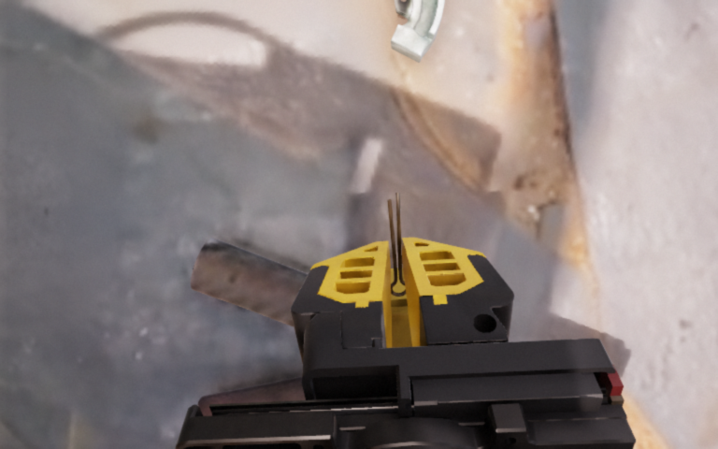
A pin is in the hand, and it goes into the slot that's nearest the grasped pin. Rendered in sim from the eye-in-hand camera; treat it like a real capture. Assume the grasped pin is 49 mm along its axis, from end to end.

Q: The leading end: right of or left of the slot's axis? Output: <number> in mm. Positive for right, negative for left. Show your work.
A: Leading end at (399, 296), slot at (404, 302)
Gap along the axis ≈ 3.0 mm
Pushed straight in, it lands at (399, 302)
Its miss has a component of 4.2 px left
Scale that way ≈ 2.4 px/mm
Offset = 4.2 / 2.4 = 1.8 mm
Final answer: -1.8
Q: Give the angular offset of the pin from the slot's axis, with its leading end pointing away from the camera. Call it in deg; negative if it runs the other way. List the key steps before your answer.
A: If it were straight, the pin would be seen about 58° from end-on
It's seen about 49° from end-on
Its back end leans 58 - 49 = 9° towards the camera, so its leading end points away from the camera
Final answer: 9
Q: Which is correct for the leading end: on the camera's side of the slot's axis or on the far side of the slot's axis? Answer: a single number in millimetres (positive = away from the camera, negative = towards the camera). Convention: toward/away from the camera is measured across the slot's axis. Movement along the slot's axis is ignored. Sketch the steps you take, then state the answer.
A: Leading end at (399, 296), slot at (404, 302)
Gap along the axis ≈ 3.0 mm
Pushed straight in, it lands at (399, 302)
Its miss has a component of 0.6 px away from the camera
Scale that way ≈ 1.31 px/mm
Offset = 0.6 / 1.31 = 0.5 mm
Final answer: 0.5
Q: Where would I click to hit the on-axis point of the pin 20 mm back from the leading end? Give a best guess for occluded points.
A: (397, 257)
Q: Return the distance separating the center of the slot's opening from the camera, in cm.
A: 21.9 cm
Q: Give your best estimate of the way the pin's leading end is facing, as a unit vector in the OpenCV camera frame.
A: [0.09, 0.84, 0.54]
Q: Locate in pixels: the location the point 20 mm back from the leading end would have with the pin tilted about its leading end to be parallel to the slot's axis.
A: (396, 253)
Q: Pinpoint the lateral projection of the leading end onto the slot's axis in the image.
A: (403, 296)
